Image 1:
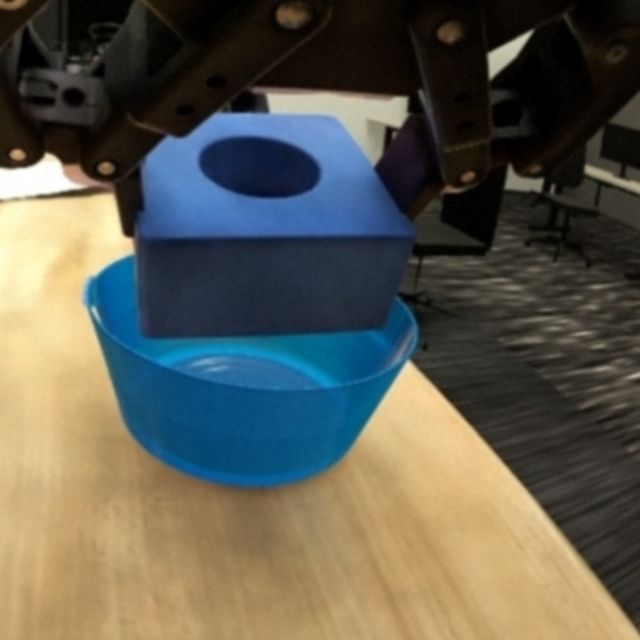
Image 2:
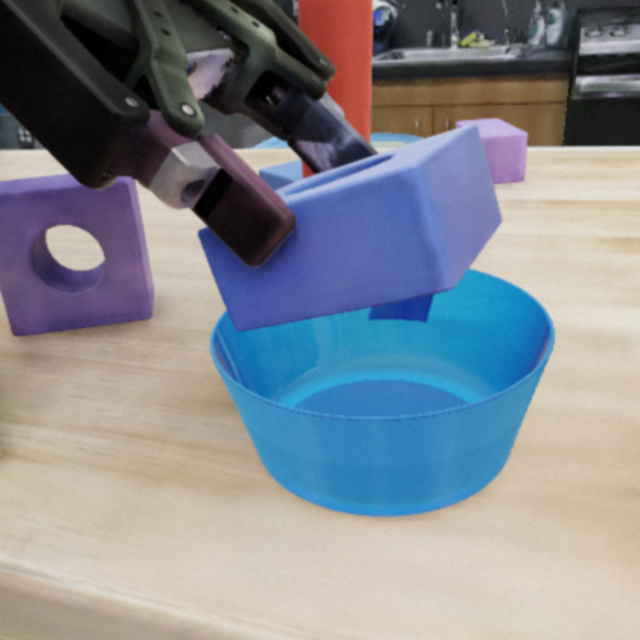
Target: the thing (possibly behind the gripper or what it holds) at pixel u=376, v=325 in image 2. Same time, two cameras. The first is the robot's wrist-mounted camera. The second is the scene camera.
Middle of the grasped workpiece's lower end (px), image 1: (246, 257)
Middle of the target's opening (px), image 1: (255, 298)
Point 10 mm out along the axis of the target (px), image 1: (258, 272)
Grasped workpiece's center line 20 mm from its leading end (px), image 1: (252, 208)
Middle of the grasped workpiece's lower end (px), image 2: (375, 276)
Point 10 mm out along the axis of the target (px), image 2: (376, 299)
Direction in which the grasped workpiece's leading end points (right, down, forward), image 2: [0.34, 0.90, 0.28]
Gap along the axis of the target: 16.3 mm
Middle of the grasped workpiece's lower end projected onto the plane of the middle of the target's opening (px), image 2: (376, 318)
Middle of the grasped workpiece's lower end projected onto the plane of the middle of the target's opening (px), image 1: (241, 300)

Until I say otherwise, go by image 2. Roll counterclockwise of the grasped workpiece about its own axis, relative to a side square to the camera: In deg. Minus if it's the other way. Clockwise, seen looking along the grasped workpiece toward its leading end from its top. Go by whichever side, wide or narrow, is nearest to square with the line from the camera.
-24

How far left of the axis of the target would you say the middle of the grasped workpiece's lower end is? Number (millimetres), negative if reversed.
-0.1

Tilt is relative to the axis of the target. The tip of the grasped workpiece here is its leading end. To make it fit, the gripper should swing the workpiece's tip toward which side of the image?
Left

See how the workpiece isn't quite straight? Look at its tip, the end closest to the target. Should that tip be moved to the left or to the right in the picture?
Left

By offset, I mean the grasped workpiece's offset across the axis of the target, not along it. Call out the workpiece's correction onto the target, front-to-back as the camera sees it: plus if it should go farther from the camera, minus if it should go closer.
-5.5 mm

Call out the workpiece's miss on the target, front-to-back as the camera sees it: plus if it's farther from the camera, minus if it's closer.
+5.5 mm

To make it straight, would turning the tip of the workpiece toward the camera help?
No

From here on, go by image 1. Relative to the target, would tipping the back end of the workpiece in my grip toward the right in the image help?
No

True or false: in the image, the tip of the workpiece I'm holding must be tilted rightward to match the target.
True
